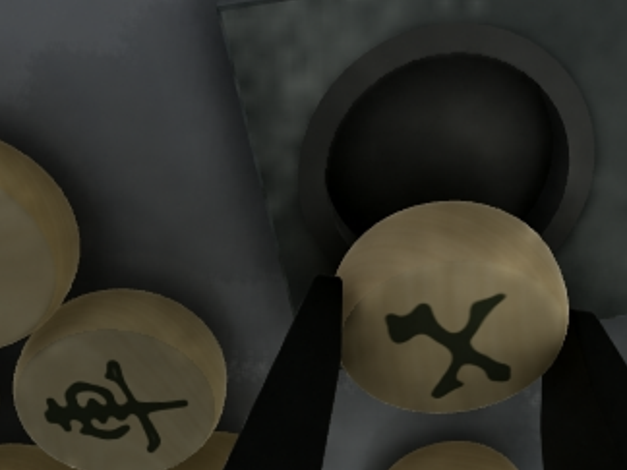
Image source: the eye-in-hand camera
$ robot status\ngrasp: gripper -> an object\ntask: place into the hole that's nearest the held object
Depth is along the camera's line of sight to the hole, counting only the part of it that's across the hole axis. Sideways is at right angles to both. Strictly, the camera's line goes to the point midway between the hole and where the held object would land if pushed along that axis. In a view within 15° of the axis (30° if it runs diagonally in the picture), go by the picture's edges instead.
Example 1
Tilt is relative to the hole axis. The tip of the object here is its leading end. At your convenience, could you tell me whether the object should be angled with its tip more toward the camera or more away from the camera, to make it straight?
Away
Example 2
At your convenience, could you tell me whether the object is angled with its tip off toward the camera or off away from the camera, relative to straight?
Toward
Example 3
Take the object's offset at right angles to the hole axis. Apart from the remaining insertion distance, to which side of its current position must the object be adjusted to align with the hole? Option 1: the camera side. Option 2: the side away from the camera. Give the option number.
1
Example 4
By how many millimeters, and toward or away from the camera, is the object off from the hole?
14.6 mm away from the camera.
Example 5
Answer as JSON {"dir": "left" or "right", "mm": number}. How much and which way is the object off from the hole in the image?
{"dir": "left", "mm": 7.4}
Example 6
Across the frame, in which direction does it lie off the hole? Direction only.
left
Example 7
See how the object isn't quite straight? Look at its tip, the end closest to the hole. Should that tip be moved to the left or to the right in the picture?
Left
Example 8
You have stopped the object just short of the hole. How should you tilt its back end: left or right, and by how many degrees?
Right, 8°
